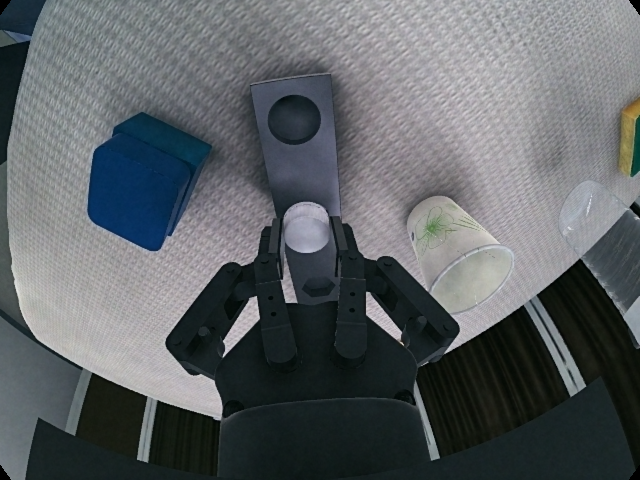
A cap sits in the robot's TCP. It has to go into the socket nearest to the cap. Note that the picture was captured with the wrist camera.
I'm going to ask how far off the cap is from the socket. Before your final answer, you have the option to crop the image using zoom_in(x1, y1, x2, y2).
zoom_in(260, 150, 360, 250)
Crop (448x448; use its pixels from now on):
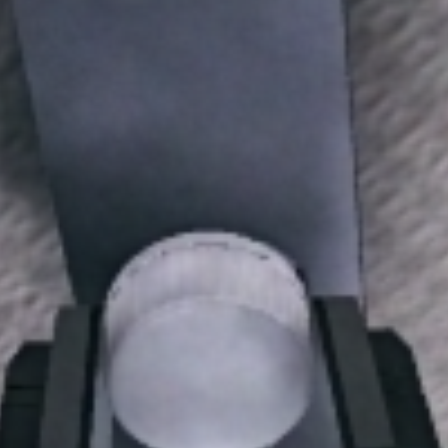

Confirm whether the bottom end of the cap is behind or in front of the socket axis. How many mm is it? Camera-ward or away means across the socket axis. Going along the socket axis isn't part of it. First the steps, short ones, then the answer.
Leading end at (206, 316), socket at (218, 317)
Gap along the axis ≈ 9.5 mm
Pushed straight in, it lands at (204, 283)
Its miss has a component of 35.3 px toward the viewer
Scale that way ≈ 4.94 px/mm
Offset = 35.3 / 4.94 = 7.1 mm
Final answer: in front, 7.1 mm

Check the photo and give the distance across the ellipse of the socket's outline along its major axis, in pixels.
195 px

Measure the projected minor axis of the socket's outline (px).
158 px

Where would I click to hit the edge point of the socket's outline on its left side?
(120, 325)

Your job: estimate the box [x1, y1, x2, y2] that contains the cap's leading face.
[105, 230, 306, 395]

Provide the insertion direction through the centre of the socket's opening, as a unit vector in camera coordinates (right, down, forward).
[-0.08, -0.63, 0.77]
